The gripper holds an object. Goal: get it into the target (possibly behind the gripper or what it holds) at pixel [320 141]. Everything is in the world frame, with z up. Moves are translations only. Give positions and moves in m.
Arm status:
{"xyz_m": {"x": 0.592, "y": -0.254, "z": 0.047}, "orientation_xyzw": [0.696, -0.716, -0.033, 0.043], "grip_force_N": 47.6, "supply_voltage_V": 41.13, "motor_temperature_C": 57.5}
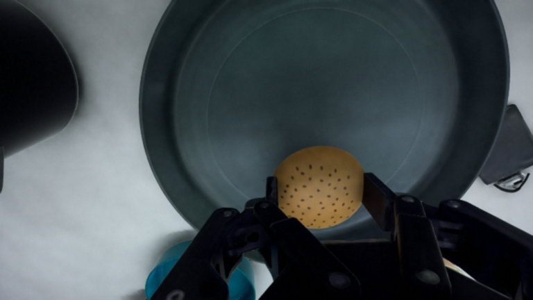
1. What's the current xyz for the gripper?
{"x": 0.592, "y": -0.254, "z": 0.047}
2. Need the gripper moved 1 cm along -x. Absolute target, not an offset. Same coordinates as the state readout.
{"x": 0.582, "y": -0.254, "z": 0.047}
